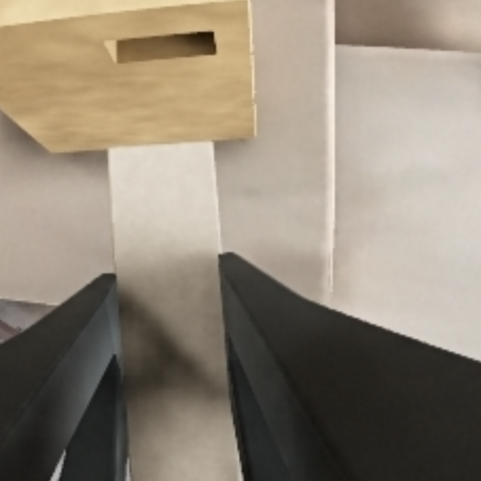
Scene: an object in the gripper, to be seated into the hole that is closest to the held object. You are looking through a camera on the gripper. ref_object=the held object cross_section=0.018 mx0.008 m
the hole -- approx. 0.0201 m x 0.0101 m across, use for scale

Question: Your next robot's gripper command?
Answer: Swing the object's tail end 2° to the near side, pivoting on its leading end. Roll it 7° counterclockwise, as seen from its tail end. Move the object 1 mm right. Then guide it straight in.

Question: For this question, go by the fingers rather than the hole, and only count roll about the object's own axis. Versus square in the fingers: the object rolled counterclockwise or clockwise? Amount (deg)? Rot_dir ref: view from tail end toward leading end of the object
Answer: 1° clockwise

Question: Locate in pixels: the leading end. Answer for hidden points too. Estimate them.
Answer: (160, 149)

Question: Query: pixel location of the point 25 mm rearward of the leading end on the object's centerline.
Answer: (170, 292)

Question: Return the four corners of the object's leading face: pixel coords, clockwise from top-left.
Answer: (107, 146), (212, 140), (210, 151), (112, 157)

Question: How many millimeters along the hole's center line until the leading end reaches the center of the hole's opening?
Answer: 20 mm

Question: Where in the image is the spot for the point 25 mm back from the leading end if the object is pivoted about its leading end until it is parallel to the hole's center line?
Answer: (166, 292)

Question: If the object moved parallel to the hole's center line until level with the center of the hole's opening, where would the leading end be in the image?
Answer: (157, 48)

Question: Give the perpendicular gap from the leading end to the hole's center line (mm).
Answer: 1
